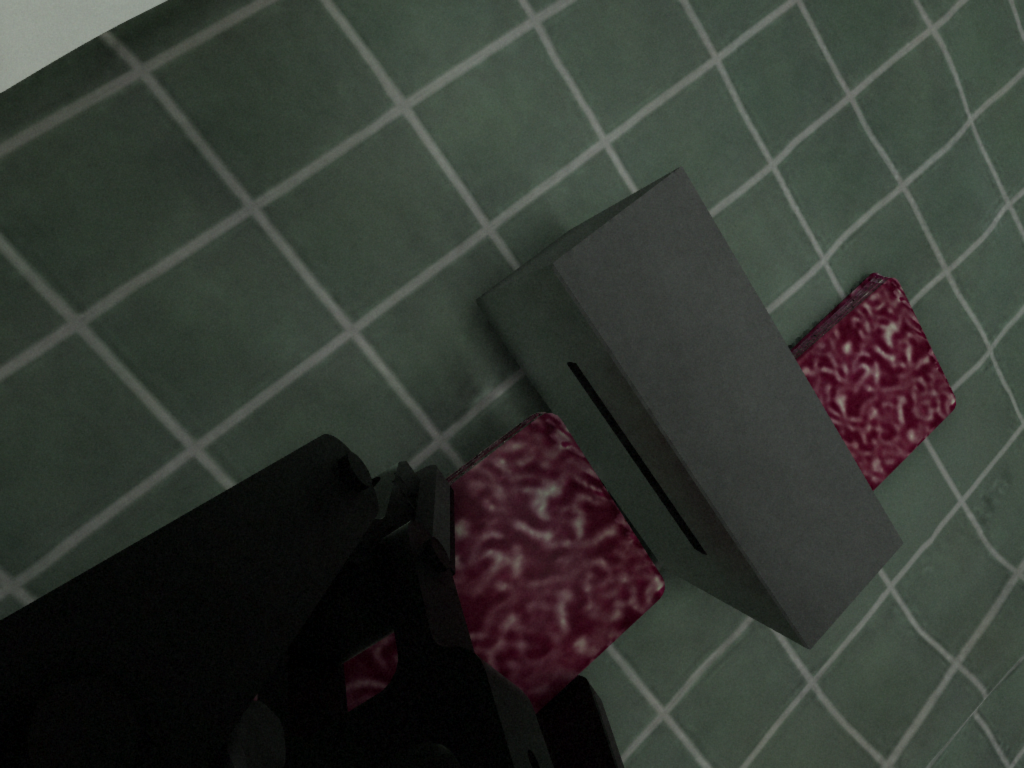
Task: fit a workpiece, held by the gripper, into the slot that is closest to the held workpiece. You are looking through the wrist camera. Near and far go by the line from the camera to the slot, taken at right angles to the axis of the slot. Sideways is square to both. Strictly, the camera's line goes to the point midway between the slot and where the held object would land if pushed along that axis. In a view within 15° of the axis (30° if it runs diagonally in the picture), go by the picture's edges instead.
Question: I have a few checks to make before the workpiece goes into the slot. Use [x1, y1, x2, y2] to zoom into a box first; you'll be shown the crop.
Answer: [380, 230, 770, 620]
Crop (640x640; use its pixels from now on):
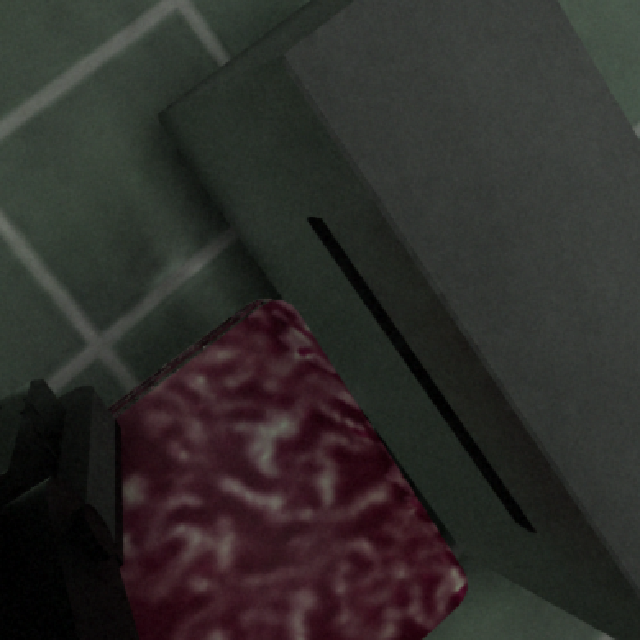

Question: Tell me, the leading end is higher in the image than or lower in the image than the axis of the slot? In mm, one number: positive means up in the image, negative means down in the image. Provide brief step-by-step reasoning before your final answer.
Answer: Leading end at (380, 444), slot at (424, 380)
Gap along the axis ≈ 10.1 mm
Pushed straight in, it lands at (428, 400)
Its miss has a component of 17.2 px down in the image
Scale that way ≈ 6.88 px/mm
Offset = 17.2 / 6.88 = 2.5 mm
Answer: -2.5

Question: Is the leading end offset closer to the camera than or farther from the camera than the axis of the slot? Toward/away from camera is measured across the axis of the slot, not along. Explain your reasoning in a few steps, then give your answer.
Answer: Leading end at (380, 444), slot at (424, 380)
Gap along the axis ≈ 10.1 mm
Pushed straight in, it lands at (428, 400)
Its miss has a component of 11.3 px farther from the camera
Scale that way ≈ 2.08 px/mm
Offset = 11.3 / 2.08 = 5.4 mm
Answer: Farther

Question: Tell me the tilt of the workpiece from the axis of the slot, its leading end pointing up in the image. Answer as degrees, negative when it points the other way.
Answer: -3

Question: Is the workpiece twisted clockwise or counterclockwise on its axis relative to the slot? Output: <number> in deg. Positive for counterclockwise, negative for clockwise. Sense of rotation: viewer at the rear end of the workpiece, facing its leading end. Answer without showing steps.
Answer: -3

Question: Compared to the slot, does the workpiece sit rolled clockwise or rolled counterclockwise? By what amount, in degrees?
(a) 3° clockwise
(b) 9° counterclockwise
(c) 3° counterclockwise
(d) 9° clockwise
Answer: a

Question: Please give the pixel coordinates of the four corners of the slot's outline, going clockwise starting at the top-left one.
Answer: (304, 216), (319, 215), (538, 534), (517, 524)

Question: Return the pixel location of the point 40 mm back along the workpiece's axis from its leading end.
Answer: (167, 621)

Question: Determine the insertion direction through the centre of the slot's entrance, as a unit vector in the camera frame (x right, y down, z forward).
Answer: [0.76, -0.61, 0.24]

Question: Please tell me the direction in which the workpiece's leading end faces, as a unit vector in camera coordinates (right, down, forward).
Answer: [0.79, -0.57, 0.24]

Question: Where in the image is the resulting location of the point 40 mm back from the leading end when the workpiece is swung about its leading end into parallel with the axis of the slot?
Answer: (176, 632)
